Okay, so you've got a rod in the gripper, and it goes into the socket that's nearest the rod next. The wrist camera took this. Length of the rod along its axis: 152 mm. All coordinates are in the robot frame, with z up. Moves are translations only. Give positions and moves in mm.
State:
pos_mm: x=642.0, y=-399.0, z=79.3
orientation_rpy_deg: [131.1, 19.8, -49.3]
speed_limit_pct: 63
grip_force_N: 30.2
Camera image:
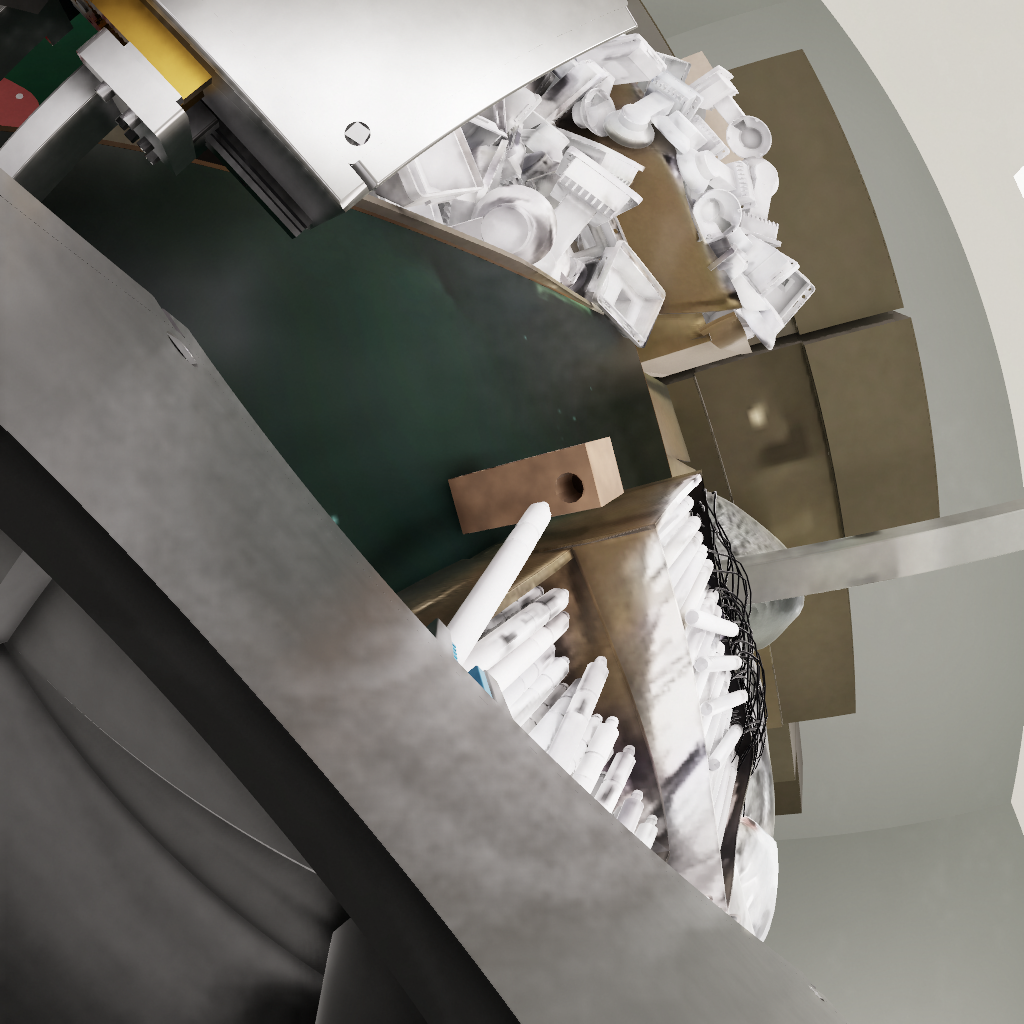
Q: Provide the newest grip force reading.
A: 30.2 N
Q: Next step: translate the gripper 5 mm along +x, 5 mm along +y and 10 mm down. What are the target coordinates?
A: x=647.0, y=-394.0, z=69.3
